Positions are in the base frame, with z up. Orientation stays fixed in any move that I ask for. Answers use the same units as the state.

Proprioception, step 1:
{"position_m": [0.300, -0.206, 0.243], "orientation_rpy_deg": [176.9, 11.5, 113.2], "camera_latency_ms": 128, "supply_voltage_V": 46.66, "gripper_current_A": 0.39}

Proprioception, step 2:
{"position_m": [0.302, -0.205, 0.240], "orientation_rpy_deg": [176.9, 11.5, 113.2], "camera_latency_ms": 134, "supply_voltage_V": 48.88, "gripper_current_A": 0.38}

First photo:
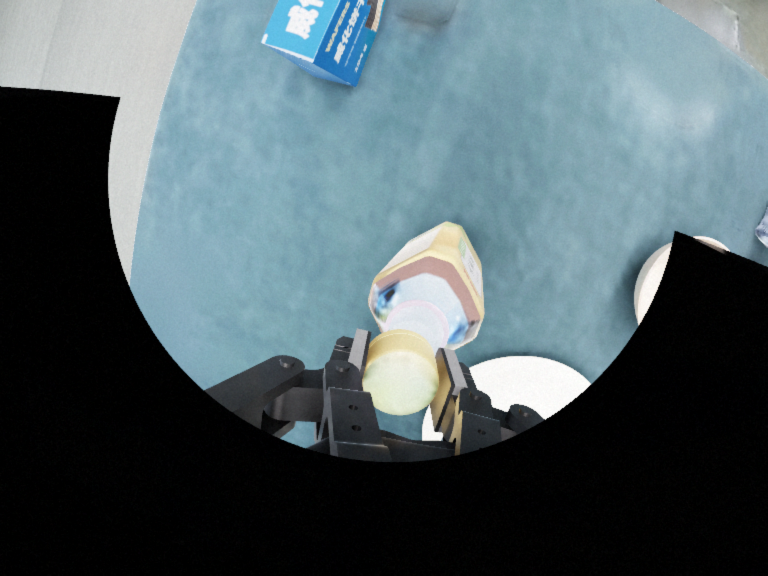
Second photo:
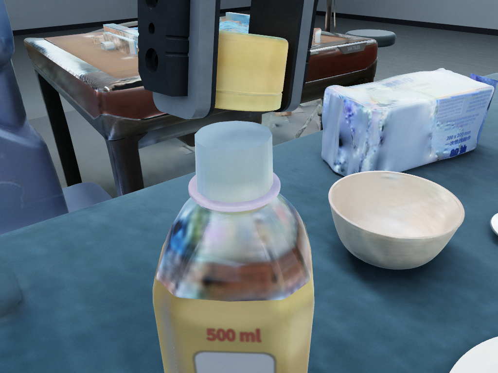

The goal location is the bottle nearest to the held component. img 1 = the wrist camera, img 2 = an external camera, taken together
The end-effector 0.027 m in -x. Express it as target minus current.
[-0.027, 0.000, 0.000]
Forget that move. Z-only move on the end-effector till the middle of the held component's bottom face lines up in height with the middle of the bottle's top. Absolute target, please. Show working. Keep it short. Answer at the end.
Now at [0.302, -0.205, 0.240]
Move by [0.000, 0.000, -0.012]
x: 0.302 + 0.000 = 0.302
y: -0.205 + 0.000 = -0.205
z: 0.240 - 0.012 = 0.228
So: [0.302, -0.205, 0.228]
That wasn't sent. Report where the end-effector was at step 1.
[0.300, -0.206, 0.243]
